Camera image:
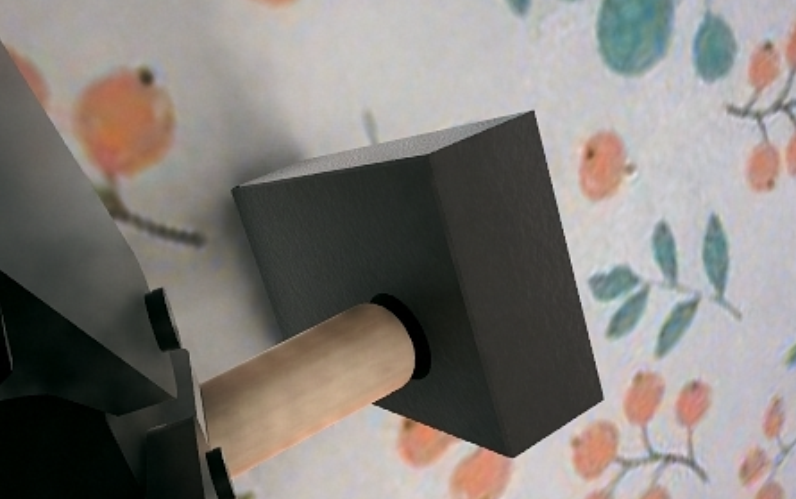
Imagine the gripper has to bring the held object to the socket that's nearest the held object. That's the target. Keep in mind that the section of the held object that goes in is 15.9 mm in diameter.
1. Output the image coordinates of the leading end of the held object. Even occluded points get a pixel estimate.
[395, 337]
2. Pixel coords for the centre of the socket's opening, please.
[398, 336]
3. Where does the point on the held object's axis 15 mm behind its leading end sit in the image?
[327, 372]
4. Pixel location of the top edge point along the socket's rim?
[375, 295]
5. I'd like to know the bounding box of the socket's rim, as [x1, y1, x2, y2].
[368, 292, 431, 379]
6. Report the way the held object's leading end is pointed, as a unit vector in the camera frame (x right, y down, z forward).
[0.85, -0.37, 0.38]
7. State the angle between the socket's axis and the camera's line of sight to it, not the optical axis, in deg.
60
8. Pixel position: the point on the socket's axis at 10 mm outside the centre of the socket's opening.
[353, 360]
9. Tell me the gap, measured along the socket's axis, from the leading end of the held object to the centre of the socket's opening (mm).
2.3
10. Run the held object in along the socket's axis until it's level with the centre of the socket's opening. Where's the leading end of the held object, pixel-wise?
[405, 331]
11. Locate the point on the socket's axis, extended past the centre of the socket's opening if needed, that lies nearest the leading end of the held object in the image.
[388, 342]
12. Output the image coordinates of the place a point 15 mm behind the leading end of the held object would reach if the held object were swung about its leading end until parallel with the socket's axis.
[326, 373]
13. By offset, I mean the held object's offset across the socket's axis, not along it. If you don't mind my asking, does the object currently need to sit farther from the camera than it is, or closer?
farther
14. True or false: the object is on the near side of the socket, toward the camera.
True
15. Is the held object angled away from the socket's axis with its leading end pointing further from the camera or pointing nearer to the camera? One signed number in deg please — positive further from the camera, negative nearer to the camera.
3
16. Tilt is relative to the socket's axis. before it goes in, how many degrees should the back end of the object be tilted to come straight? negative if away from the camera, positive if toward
-3°
